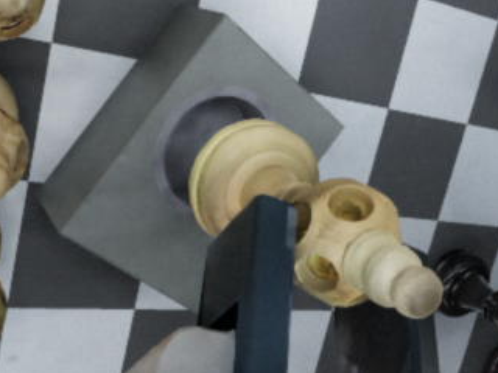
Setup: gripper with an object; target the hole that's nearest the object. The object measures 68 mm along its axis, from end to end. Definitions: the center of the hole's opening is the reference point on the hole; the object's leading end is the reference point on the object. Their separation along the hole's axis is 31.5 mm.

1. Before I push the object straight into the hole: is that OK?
No. Swing the object's rear end 3° to the right and 3° toward the bottom of the picture, pivoting on its leading end. Move the object 7.3 mm to the right and 3.5 mm toward the bottom of the picture. Then guide it straight in.

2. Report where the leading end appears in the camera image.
(247, 181)

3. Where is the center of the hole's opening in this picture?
(220, 155)

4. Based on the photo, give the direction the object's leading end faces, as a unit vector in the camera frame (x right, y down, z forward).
[-0.42, -0.27, 0.87]

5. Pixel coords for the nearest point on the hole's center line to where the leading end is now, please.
(275, 190)

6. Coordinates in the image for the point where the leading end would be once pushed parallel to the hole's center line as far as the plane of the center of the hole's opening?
(194, 146)

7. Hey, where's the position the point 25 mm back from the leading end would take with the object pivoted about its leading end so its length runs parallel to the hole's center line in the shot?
(303, 217)
